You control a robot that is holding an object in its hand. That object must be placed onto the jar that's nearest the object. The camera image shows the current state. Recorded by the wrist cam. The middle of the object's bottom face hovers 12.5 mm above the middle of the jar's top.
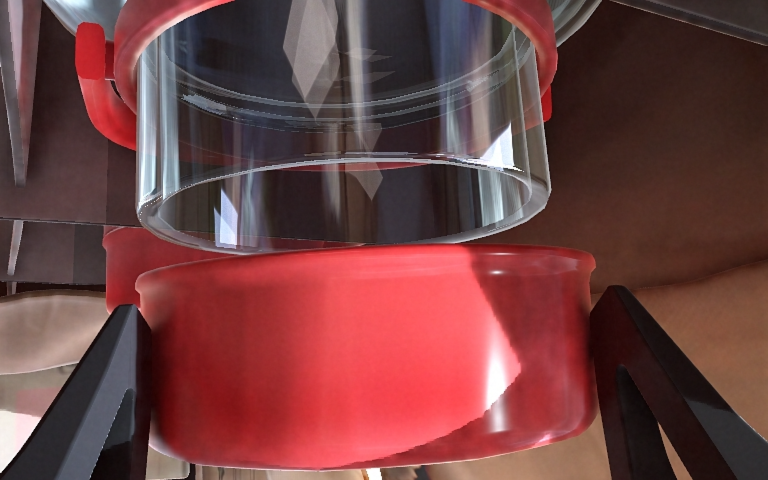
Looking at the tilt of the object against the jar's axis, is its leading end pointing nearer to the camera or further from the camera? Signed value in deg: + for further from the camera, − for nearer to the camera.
-3
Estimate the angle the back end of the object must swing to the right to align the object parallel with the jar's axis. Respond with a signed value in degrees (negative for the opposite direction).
1
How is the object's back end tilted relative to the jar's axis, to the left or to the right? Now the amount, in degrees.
1 deg left
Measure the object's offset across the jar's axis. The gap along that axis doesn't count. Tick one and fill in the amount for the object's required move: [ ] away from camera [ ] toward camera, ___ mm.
Toward camera, 5.0 mm
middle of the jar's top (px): [348, 222]
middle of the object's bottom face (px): [367, 274]
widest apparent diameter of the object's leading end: 459 px
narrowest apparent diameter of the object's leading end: 43 px
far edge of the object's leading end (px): [366, 288]
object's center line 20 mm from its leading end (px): [371, 354]
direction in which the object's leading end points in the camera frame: [-0.05, -0.99, 0.14]
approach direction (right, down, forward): [-0.06, -0.98, 0.19]
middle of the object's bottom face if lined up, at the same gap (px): [351, 272]
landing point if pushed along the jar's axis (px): [365, 226]
